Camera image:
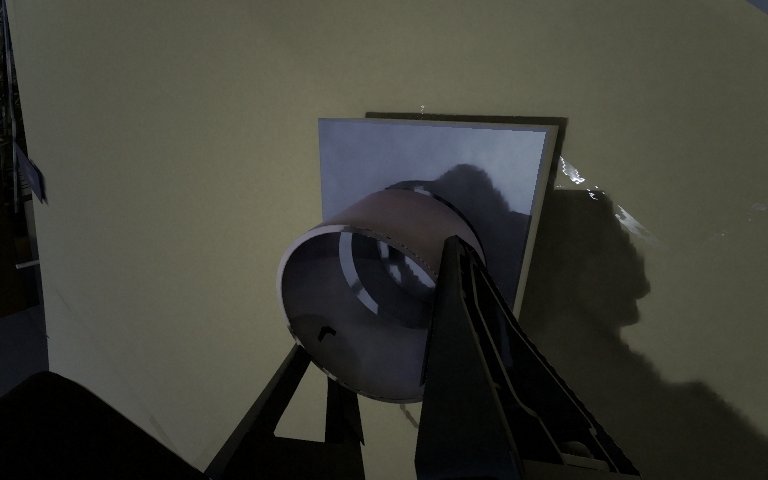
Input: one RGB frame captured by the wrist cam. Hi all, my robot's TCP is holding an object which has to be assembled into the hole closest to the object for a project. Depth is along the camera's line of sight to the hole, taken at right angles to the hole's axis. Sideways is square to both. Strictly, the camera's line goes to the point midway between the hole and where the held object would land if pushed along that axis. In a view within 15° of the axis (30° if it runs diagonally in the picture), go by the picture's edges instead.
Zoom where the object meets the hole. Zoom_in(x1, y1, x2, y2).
zoom_in(280, 90, 570, 380)
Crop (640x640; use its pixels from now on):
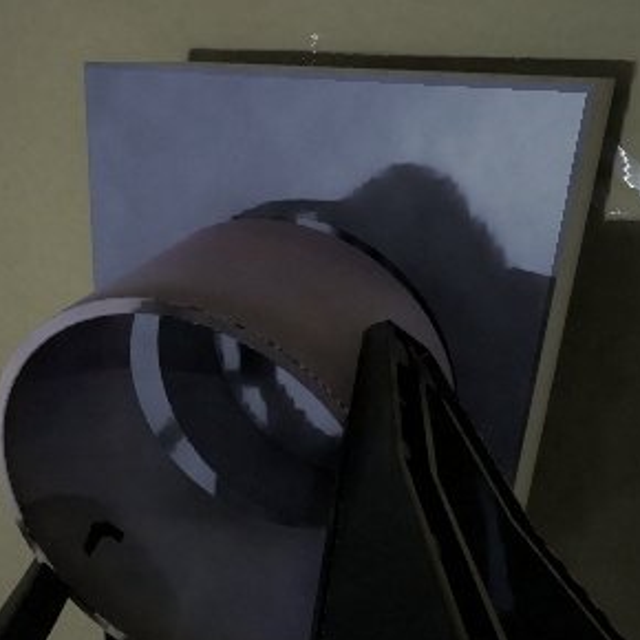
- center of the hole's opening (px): (290, 379)
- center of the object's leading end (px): (273, 390)
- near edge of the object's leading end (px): (403, 284)
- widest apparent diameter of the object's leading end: 357 px
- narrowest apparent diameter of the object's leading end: 291 px

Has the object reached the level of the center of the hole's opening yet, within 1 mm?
no
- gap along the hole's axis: 14.4 mm
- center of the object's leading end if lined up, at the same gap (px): (263, 401)
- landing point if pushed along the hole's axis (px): (299, 369)

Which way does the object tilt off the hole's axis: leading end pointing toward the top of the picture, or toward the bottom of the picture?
up

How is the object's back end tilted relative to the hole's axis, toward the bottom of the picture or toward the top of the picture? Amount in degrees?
down, 7°

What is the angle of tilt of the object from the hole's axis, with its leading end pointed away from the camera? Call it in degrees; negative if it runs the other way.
2

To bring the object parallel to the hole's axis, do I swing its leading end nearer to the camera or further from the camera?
nearer

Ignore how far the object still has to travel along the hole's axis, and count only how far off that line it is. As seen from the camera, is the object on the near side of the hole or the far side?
near
